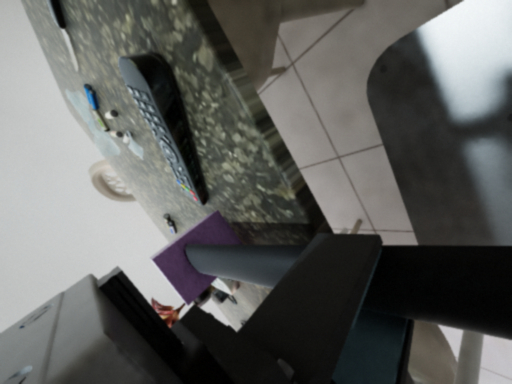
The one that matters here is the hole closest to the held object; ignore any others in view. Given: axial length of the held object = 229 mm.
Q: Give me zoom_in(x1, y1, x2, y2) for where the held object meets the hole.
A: zoom_in(140, 180, 280, 320)
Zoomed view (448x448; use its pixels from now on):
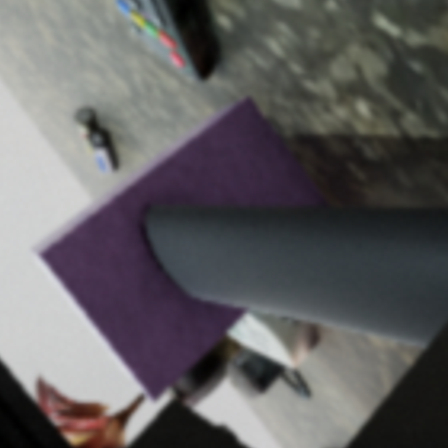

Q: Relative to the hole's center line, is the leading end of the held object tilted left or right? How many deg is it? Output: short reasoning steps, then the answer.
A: Leading end at [173, 259]
50 mm back along its center line: [257, 272]
If it were straight, that would be at [215, 267]
The difference has a component of 44.7 px right
At about 3.55 px/mm, that's 44.7 / 3.55 = 12.6 mm
Its tail end leans asin(12.6 / 50) = 15° that way, so its leading end points left
Answer: 15 deg left

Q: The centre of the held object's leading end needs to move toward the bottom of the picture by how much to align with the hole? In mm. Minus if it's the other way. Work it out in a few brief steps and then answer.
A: Leading end at [173, 259], hole at [171, 257]
Gap along the axis ≈ 5.6 mm
Pushed straight in, it lands at [170, 259]
Its miss has a component of 1.0 px toward the bottom of the picture
Scale that way ≈ 3.11 px/mm
Offset = 1.0 / 3.11 = 0.3 mm
Answer: -0.3

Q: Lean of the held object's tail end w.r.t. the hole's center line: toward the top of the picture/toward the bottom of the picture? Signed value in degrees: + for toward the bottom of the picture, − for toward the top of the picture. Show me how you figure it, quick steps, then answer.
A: Leading end at [173, 259]
50 mm back along its center line: [257, 272]
If it were straight, that would be at [215, 267]
The difference has a component of 5.9 px toward the bottom of the picture
At about 3.86 px/mm, that's 5.9 / 3.86 = 1.5 mm
Its tail end leans asin(1.5 / 50) = 2° that way, so its leading end points toward the top of the picture
Answer: +2

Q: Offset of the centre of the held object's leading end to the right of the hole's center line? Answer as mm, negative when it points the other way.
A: -0.4
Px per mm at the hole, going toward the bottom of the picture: 3.1
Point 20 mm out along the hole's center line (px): [185, 260]
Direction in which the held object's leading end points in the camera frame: [-0.68, 0.17, 0.72]
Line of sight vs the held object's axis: 28 deg
